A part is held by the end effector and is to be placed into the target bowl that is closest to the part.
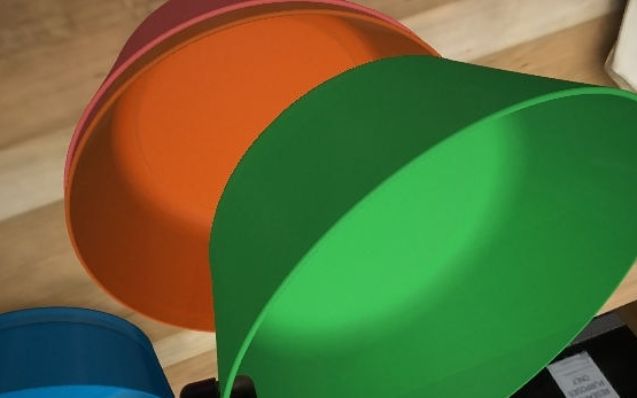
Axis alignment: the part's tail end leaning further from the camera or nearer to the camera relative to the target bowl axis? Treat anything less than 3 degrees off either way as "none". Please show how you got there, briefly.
Leading end at (367,213)
30 mm back along its center line: (426,281)
If it were straight, that would be at (409,292)
The difference has a component of 1.4 px nearer to the camera
At about 2.01 px/mm, that's 1.4 / 2.01 = 0.7 mm
Its tail end leans asin(0.7 / 30) = 1° that way, so its leading end points further from the camera
Final answer: none

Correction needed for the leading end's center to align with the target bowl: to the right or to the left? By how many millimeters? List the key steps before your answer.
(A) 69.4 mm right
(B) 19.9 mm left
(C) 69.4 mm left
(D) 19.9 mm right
Leading end at (367,213), target bowl at (292,211)
Gap along the axis ≈ 8.5 mm
Pushed straight in, it lands at (357,195)
Its miss has a component of 65.8 px to the right
Scale that way ≈ 3.3 px/mm
Offset = 65.8 / 3.3 = 19.9 mm
Final answer: B

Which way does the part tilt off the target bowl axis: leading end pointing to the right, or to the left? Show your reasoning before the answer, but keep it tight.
Leading end at (367,213)
30 mm back along its center line: (426,281)
If it were straight, that would be at (409,292)
The difference has a component of 19.8 px to the right
At about 3.88 px/mm, that's 19.8 / 3.88 = 5.1 mm
Its tail end leans asin(5.1 / 30) = 10° that way, so its leading end points to the left
Final answer: Left

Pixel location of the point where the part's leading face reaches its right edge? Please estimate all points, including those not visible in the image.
(497,131)

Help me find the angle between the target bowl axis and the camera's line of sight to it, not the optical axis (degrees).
46 degrees

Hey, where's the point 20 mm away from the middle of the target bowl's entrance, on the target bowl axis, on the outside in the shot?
(311,260)

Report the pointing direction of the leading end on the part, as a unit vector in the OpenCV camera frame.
[-0.47, -0.60, 0.65]
